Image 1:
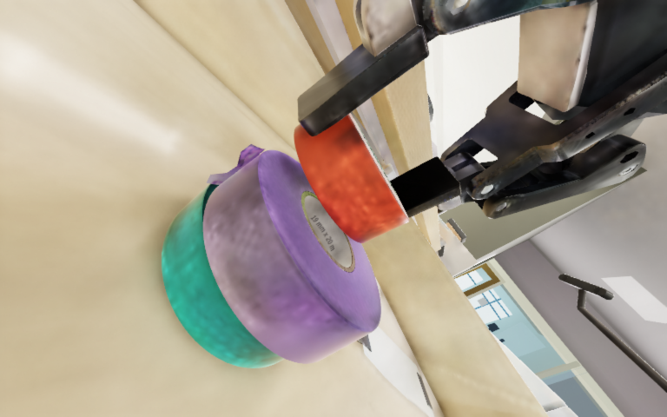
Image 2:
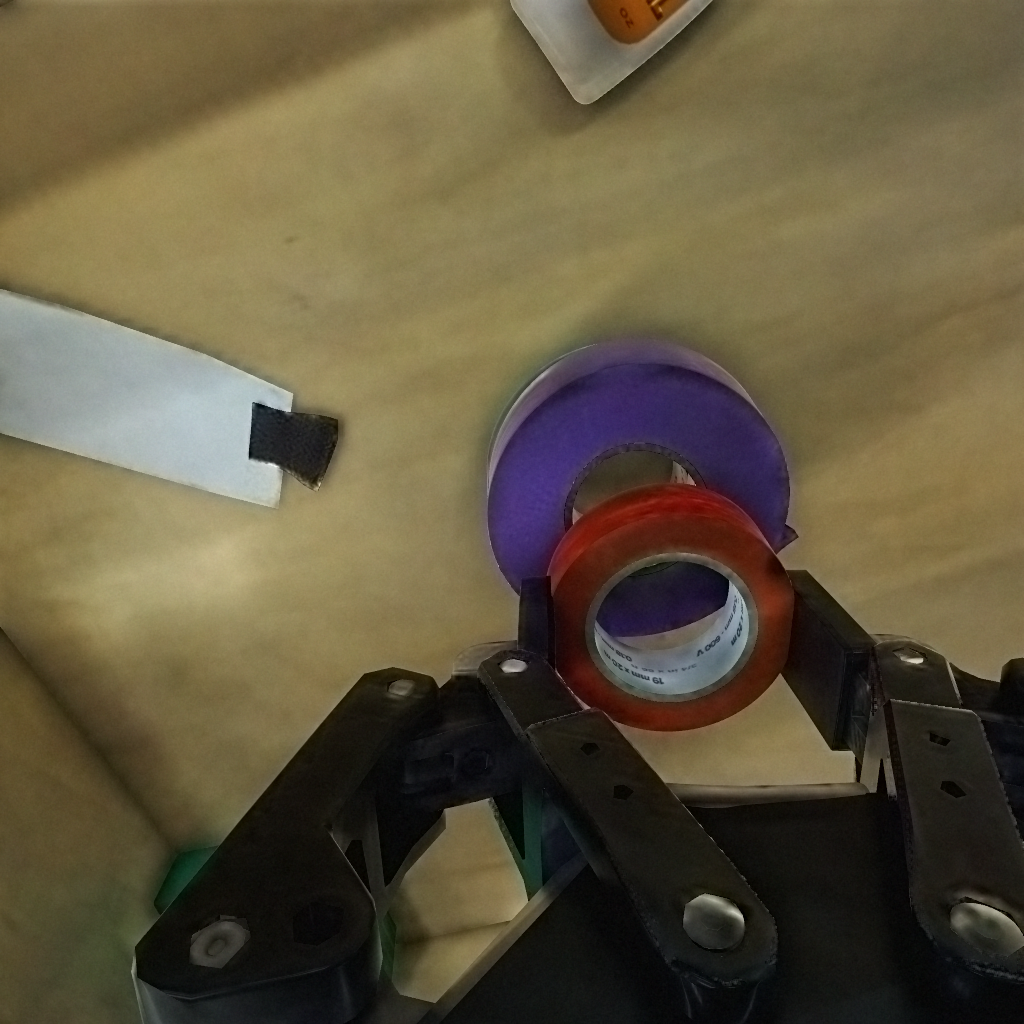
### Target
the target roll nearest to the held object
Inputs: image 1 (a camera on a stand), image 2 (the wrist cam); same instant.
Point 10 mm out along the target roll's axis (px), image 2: (641, 533)
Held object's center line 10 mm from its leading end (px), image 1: (356, 172)
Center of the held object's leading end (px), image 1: (335, 185)

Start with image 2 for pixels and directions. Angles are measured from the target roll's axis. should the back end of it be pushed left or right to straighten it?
left

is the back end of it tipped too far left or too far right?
right
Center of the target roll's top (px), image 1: (330, 228)
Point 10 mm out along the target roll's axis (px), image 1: (353, 214)
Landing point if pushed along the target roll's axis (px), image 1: (317, 197)
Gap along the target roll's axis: 0.90 cm
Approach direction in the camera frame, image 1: [-0.82, 0.53, 0.23]
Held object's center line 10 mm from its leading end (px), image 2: (665, 608)
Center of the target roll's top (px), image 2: (635, 514)
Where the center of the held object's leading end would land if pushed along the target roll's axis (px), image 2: (652, 569)
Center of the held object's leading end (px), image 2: (658, 589)

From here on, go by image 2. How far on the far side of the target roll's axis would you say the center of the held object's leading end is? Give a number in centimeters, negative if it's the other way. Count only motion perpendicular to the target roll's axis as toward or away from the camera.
1.59

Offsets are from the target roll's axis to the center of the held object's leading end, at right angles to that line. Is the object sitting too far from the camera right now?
Yes

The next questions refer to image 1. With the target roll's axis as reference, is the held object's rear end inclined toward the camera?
Yes

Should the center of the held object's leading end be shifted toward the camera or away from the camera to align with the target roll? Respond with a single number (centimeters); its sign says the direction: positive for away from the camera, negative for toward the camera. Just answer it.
-0.86

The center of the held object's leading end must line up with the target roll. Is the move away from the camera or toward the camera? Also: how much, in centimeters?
0.86 cm toward
